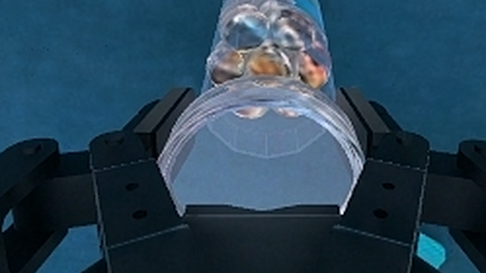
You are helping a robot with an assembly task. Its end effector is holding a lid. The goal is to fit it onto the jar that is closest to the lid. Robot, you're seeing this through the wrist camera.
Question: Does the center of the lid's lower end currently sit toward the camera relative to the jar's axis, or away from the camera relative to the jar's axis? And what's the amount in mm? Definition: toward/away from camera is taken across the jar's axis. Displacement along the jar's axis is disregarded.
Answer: away, 0.7 mm

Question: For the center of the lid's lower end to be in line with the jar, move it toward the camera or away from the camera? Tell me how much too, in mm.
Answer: toward, 0.7 mm

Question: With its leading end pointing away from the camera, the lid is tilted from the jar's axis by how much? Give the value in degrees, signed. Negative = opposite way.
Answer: 8

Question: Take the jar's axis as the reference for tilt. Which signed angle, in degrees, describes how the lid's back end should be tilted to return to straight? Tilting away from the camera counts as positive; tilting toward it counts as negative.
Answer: +8°

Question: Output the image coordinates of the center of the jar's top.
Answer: (268,101)

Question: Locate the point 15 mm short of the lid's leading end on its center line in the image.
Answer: (264,198)

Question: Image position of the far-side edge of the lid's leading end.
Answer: (265,250)

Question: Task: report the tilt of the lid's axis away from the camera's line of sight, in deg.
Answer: 30°

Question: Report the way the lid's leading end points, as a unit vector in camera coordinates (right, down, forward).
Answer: [-0.05, -0.23, 0.97]

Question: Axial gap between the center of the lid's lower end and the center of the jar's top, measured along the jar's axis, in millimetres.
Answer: 34.2 mm

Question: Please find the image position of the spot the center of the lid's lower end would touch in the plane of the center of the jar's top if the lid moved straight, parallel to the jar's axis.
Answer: (263,103)
